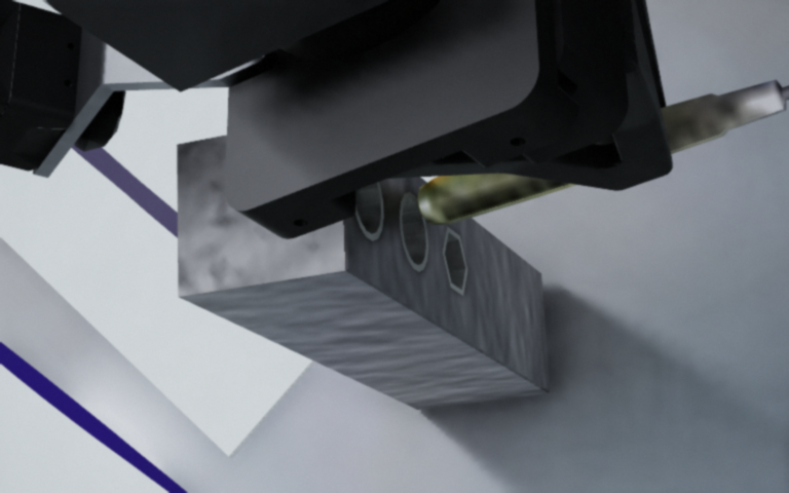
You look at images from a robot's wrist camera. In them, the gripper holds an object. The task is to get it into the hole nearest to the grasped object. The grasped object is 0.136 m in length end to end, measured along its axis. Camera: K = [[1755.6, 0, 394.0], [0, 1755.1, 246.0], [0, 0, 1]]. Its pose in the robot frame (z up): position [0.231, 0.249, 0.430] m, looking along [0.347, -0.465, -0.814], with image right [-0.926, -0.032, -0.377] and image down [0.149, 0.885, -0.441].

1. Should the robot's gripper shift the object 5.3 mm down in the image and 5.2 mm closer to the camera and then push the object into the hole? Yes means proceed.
No. Swing the object's tail end 7 degrees down in the image and 5 degrees farther from the camera, pivoting on its leading end. Then make that move, and slide it straight in.
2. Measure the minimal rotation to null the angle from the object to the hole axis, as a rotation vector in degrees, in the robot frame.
[0, -8, -4]
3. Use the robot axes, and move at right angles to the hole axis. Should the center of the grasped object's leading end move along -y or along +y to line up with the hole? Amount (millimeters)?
7.2 mm +y
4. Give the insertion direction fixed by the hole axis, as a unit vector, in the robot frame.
[1.00, 0.00, 0.00]
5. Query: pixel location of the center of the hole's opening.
(414, 231)
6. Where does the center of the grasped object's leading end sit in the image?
(422, 207)
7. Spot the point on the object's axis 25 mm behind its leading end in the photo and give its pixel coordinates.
(519, 176)
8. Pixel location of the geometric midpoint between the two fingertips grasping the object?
(642, 153)
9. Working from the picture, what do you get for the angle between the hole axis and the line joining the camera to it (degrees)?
70
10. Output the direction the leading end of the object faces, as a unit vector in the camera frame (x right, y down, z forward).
[-0.87, 0.26, 0.42]
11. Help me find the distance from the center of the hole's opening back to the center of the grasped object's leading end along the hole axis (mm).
1.1
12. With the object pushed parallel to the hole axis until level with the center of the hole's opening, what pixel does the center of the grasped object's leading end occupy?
(417, 207)
